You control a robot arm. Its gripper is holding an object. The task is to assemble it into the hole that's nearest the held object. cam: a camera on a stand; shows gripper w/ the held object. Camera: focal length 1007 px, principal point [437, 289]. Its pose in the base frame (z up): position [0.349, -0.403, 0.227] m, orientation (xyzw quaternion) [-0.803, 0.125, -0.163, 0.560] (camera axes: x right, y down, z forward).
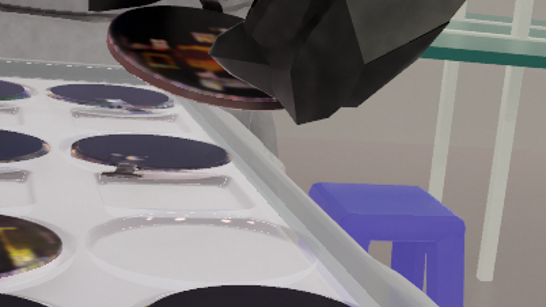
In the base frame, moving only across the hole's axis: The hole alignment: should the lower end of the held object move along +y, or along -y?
-y

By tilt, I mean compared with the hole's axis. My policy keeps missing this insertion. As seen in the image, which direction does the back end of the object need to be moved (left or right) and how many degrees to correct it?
Left, 7.0 degrees

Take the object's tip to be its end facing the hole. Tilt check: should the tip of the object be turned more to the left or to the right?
right

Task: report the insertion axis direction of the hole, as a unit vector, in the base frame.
[0.00, 0.00, -1.00]

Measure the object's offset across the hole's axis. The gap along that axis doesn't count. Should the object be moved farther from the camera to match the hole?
No

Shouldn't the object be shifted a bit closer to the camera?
Yes

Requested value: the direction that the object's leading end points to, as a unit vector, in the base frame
[-0.07, 0.28, -0.96]

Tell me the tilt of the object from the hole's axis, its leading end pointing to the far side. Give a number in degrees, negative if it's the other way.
+15.4
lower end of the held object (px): [216, 62]
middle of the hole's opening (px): [205, 243]
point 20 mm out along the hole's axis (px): [209, 152]
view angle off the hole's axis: 72.7°
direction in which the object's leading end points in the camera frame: [-0.29, 0.80, 0.52]
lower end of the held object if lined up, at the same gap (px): [213, 71]
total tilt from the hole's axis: 16.9°
